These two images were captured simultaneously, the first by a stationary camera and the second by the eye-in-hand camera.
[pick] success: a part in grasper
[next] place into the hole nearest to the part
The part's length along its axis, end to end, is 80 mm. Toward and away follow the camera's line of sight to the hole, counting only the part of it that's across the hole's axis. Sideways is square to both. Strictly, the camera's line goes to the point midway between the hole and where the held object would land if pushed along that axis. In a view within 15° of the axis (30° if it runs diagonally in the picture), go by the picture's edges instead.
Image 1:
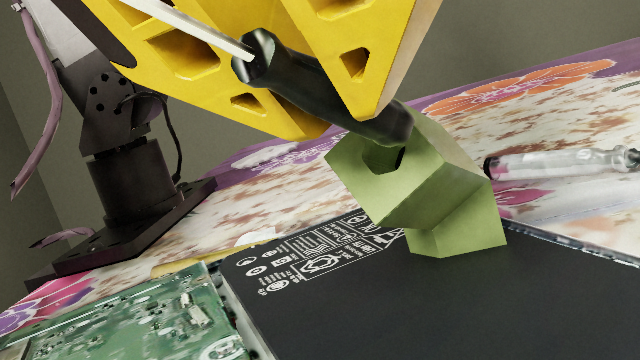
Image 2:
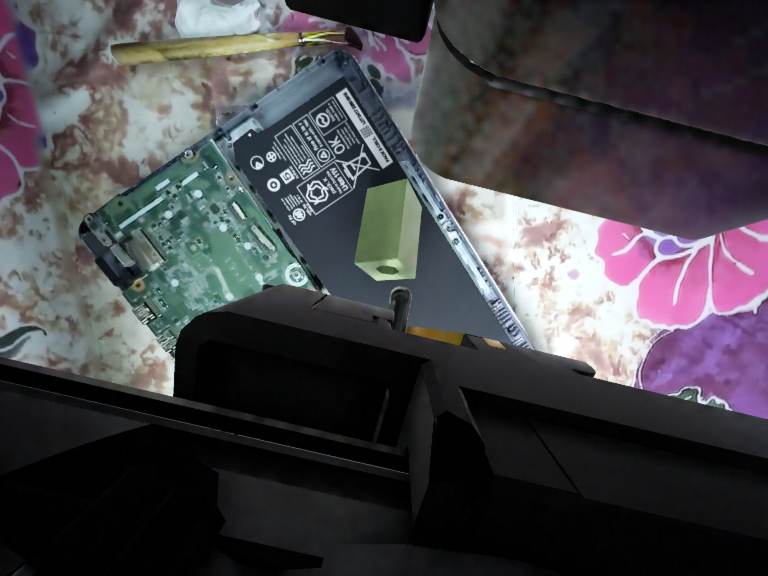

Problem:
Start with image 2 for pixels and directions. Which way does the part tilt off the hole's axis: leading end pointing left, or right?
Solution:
right
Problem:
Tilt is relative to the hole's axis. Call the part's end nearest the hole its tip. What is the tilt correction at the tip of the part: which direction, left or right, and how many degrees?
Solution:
Left, 4.9°
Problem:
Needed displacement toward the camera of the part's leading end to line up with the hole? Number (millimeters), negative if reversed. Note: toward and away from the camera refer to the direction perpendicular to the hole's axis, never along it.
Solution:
-2
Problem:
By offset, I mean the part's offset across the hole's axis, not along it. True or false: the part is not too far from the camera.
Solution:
True
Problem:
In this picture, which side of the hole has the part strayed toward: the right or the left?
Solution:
It has strayed toward the right.
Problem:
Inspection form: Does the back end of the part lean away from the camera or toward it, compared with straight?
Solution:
The back end leans 5.6° toward the camera.
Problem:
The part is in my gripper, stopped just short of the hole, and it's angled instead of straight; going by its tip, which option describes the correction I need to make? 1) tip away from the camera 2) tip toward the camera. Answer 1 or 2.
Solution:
2
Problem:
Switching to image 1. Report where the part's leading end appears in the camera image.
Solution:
(398, 128)
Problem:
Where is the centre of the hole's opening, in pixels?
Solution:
(383, 152)
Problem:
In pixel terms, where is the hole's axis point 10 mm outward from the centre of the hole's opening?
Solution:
(366, 146)
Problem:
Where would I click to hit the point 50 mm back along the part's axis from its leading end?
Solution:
(254, 55)
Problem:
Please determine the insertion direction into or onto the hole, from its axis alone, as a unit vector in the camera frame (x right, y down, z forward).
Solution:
[0.47, 0.09, 0.88]
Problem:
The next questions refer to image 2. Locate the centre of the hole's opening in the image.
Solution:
(387, 270)
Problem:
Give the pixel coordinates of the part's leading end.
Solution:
(402, 289)
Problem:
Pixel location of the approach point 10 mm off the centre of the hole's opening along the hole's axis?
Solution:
(385, 289)
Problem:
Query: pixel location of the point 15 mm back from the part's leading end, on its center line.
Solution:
(396, 318)
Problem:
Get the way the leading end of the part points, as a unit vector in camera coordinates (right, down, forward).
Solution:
[0.21, -0.89, 0.40]
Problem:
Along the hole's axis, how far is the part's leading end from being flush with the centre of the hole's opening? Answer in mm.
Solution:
10 mm
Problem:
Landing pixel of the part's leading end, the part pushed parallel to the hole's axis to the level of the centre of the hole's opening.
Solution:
(404, 270)
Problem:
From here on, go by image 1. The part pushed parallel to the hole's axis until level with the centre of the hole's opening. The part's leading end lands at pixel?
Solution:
(412, 134)
